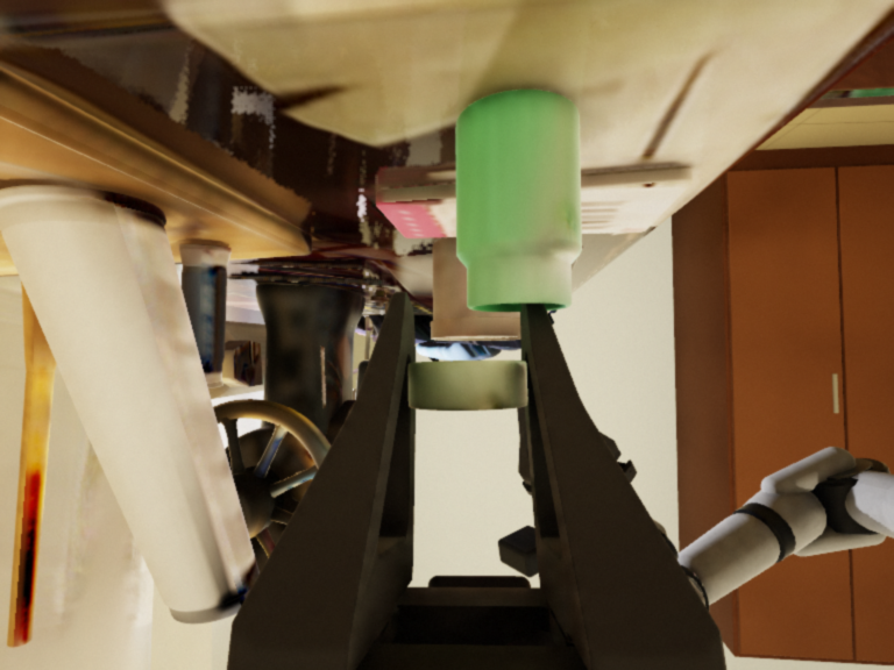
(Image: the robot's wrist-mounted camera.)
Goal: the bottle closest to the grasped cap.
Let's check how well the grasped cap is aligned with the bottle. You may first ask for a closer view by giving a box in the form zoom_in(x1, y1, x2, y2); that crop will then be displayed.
zoom_in(340, 230, 630, 520)
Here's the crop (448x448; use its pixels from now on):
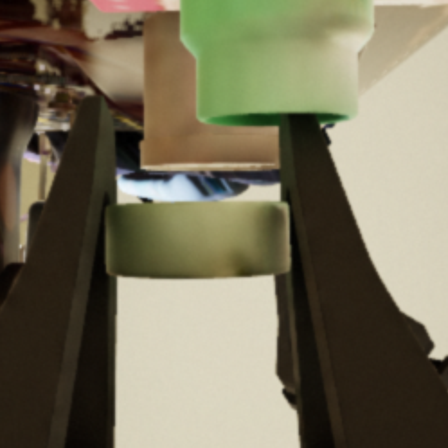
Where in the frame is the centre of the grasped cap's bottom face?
(196,203)
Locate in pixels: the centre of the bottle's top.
(276,120)
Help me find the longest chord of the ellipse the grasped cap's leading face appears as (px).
183 px
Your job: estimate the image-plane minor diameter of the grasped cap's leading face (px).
4 px
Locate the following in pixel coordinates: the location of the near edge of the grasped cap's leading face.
(190,201)
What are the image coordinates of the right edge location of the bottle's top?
(357,119)
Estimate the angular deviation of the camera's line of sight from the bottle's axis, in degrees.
85°
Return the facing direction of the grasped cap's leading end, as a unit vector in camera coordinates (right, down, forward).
[-0.02, -1.00, 0.08]
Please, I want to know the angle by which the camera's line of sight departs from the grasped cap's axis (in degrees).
89°
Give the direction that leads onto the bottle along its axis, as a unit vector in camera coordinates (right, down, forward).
[0.00, -1.00, 0.04]
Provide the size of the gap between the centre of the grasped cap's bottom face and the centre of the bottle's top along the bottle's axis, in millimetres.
13.1 mm
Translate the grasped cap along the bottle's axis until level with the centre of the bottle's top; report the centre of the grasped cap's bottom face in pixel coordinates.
(196,122)
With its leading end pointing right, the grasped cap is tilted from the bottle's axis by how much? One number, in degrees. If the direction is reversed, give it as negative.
-1
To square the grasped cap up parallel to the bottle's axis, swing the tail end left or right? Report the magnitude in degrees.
left, 1°
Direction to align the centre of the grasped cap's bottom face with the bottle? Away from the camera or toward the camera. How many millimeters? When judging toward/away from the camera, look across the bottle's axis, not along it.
Unclear from this view: probably between 10.0 mm toward and 2.0 mm away. I'd look again from closer, or from another side.
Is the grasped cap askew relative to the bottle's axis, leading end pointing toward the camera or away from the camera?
away
